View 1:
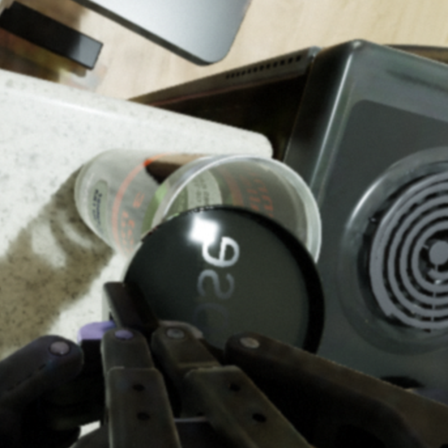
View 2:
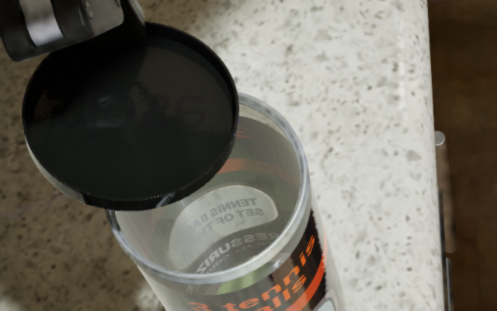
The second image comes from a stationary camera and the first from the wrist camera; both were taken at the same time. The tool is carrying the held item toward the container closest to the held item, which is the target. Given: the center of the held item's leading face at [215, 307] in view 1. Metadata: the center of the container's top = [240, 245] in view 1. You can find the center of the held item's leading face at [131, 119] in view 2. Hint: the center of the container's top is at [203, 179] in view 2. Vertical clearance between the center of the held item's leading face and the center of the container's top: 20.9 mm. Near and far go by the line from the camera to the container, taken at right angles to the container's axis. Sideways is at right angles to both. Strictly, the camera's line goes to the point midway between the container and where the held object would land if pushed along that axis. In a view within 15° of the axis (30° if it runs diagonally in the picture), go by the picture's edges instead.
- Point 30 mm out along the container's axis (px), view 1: [284, 264]
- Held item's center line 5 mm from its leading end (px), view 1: [221, 309]
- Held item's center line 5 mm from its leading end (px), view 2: [131, 111]
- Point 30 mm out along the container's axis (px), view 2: [186, 145]
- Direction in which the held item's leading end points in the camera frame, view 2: [-0.02, 0.53, 0.85]
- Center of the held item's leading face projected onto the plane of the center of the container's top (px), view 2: [144, 144]
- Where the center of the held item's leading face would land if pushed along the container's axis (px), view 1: [192, 289]
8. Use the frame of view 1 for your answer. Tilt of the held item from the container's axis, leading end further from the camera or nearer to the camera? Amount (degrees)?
10 degrees further
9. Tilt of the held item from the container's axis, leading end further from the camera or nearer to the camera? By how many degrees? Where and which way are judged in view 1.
10 degrees further
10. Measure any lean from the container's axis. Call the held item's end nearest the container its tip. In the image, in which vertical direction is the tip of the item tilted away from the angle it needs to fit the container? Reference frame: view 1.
Down
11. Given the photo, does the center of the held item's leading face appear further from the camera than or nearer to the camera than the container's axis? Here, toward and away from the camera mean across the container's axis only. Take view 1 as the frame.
Nearer
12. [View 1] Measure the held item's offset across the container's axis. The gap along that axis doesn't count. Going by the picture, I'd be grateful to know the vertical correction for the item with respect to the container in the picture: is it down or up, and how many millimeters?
Up, 26 mm
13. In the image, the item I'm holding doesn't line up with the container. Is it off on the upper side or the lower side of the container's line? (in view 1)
lower
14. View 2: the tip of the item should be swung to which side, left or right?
right
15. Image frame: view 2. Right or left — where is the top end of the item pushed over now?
It is pushed over to the right.
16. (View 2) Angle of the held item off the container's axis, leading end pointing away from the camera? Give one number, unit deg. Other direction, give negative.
-2
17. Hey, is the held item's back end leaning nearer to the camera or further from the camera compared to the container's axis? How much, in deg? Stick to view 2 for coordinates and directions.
2 degrees further
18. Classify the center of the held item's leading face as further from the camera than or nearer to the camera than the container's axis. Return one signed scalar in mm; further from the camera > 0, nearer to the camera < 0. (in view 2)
+24
